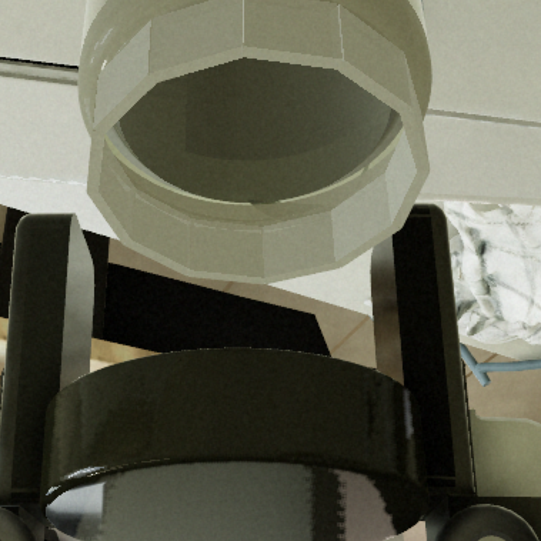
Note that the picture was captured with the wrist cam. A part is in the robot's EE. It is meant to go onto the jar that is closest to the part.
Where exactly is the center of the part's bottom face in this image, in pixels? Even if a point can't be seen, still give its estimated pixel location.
(231, 423)

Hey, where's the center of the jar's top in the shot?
(255, 181)

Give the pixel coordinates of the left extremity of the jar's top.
(86, 185)

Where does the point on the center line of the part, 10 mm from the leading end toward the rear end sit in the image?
(232, 504)

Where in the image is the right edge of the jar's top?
(427, 178)

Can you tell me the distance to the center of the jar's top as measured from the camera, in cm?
11.8 cm

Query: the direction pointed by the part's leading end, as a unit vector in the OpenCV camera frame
[0.00, -0.90, 0.43]

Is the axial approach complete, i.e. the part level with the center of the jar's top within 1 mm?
no

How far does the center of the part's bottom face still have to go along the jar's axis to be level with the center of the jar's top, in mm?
19.1 mm

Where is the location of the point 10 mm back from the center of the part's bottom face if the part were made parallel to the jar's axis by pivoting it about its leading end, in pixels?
(232, 499)

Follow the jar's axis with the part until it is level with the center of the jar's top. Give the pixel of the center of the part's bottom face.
(231, 295)

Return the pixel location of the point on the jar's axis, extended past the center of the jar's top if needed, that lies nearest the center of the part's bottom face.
(258, 320)

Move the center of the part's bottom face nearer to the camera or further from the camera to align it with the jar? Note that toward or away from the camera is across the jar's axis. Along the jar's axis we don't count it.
nearer

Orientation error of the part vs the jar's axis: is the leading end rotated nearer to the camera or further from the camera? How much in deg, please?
8.8 degrees nearer

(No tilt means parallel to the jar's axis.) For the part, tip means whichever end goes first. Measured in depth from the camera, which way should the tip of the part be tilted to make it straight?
Away from the camera

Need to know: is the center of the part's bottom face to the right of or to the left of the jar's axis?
left

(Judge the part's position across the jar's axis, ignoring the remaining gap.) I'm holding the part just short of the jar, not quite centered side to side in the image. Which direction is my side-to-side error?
Leftward.

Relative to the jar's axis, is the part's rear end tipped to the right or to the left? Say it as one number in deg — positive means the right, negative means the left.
0.3
